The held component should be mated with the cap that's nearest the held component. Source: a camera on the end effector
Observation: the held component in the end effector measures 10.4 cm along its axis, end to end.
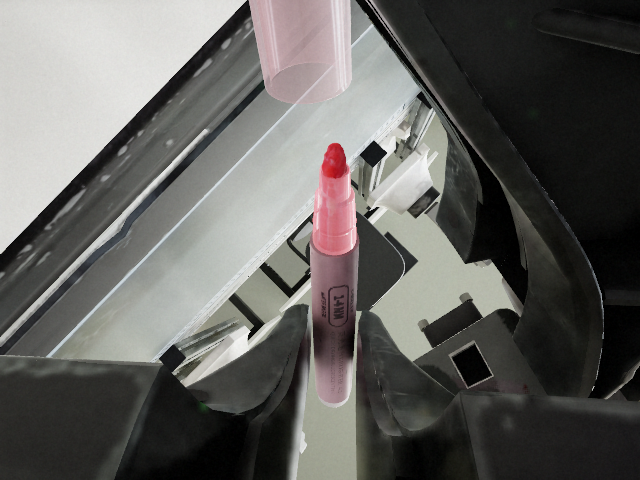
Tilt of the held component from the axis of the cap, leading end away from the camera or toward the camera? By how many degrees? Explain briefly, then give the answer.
Leading end at (335, 144)
50 mm back along its center line: (334, 301)
If it were straight, that would be at (345, 301)
The difference has a component of 1.6 px away from the camera
At about 3.14 px/mm, that's 1.6 / 3.14 = 0.5 mm
Its rear end leans asin(0.5 / 50) = 1° that way, so its leading end points toward the camera
Answer: toward, 1°
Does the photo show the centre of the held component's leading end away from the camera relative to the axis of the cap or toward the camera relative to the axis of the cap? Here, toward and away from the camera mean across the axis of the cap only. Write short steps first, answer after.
Leading end at (335, 144), cap at (308, 80)
Gap along the axis ≈ 18.6 mm
Pushed straight in, it lands at (329, 47)
Its miss has a component of 31.6 px away from the camera
Scale that way ≈ 3.2 px/mm
Offset = 31.6 / 3.2 = 9.9 mm
Answer: away
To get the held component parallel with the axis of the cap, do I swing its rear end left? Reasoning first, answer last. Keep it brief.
Leading end at (335, 144)
50 mm back along its center line: (334, 301)
If it were straight, that would be at (345, 301)
The difference has a component of 11.0 px left
At about 3.84 px/mm, that's 11.0 / 3.84 = 2.9 mm
Its rear end leans asin(2.9 / 50) = 3° that way, so its leading end points right
Answer: no
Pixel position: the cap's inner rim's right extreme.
(345, 77)
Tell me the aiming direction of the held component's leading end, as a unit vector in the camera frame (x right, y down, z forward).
[-0.02, -0.68, -0.74]
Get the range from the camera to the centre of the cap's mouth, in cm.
7.5 cm
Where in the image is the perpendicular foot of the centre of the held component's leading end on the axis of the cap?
(318, 179)
